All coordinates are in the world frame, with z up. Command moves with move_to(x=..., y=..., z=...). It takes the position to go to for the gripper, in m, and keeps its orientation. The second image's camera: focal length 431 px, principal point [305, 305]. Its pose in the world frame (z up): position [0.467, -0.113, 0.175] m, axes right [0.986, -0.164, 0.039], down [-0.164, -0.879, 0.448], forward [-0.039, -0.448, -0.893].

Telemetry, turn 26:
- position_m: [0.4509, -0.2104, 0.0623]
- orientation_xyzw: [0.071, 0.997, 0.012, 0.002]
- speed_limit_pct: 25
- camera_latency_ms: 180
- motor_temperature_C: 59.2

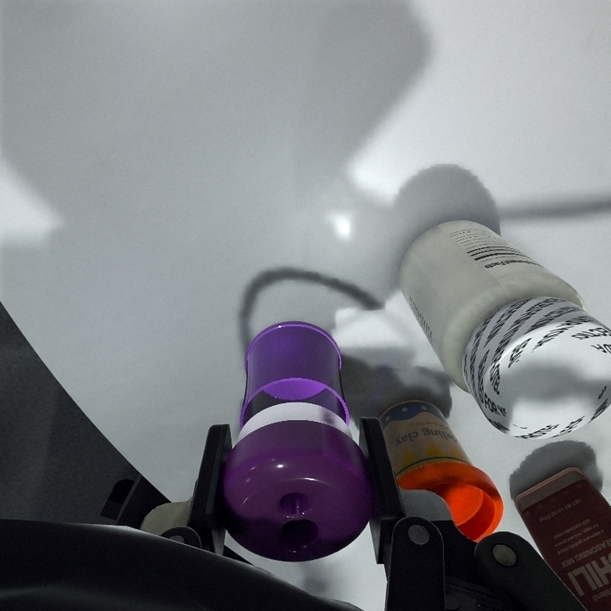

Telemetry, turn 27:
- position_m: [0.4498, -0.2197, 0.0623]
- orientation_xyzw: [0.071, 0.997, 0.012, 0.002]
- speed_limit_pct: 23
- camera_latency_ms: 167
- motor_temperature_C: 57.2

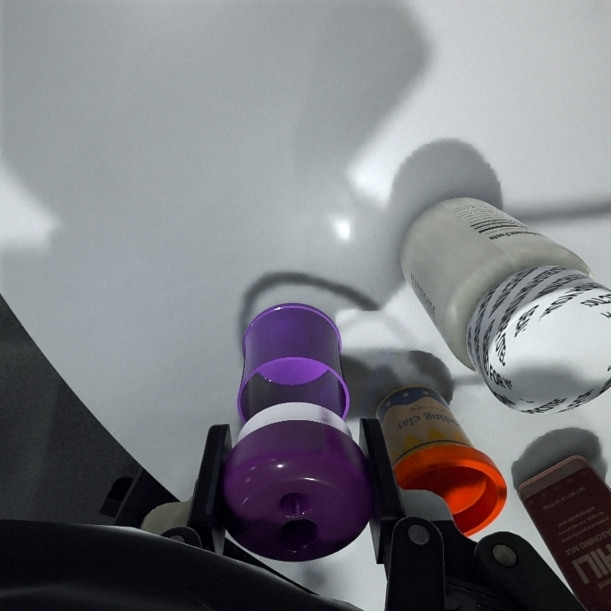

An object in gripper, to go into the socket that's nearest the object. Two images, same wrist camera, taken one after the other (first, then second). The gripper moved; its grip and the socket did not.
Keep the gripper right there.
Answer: move_to(x=0.4498, y=-0.2197, z=0.0623)
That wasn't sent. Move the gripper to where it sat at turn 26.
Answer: move_to(x=0.4509, y=-0.2104, z=0.0623)
